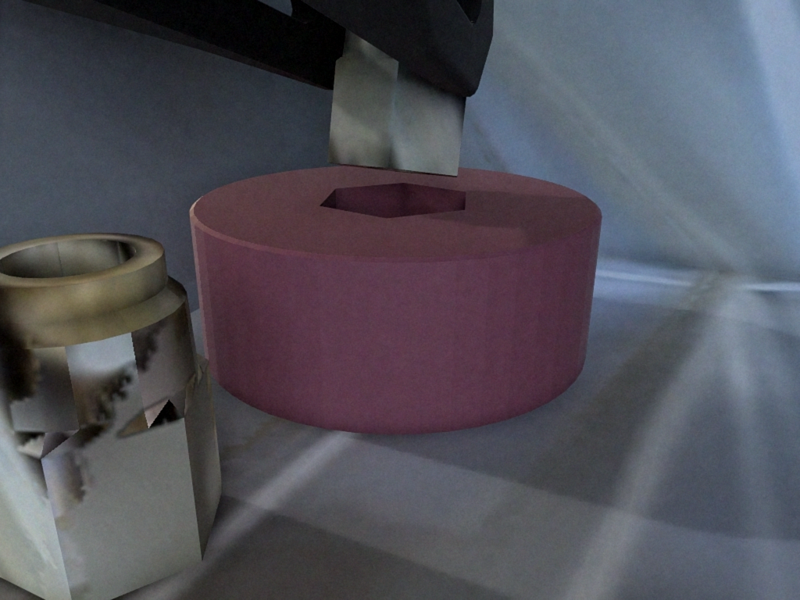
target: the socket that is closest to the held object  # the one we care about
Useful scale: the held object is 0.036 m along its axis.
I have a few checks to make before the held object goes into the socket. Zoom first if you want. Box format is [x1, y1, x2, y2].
[230, 0, 480, 250]
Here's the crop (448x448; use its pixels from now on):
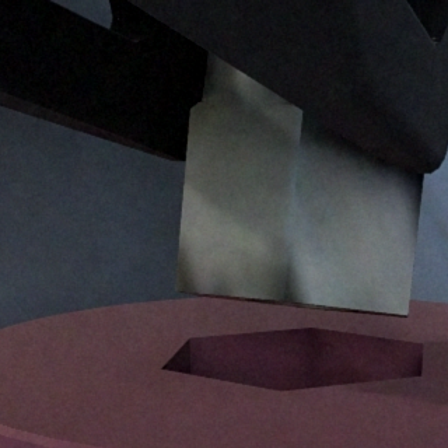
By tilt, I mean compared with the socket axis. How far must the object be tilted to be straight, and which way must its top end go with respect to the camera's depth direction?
11 degrees, top end toward the camera
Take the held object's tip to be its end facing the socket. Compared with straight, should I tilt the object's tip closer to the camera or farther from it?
Farther from the camera.
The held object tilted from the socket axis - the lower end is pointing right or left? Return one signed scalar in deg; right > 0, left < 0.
-6
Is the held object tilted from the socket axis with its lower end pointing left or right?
Left
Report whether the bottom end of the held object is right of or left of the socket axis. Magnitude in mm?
0.2 mm left
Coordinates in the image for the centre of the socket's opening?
(298, 355)
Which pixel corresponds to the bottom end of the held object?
(296, 305)
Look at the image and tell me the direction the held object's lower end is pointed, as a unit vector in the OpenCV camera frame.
[-0.10, 0.98, 0.17]
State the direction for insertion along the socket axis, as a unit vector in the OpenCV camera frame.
[-0.01, 0.93, 0.36]
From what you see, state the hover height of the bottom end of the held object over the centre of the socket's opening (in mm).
6.0
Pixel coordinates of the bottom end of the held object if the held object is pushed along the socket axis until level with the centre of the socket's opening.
(296, 355)
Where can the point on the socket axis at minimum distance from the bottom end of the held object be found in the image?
(298, 305)
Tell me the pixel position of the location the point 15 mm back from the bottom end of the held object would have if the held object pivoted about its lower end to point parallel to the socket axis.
(297, 171)
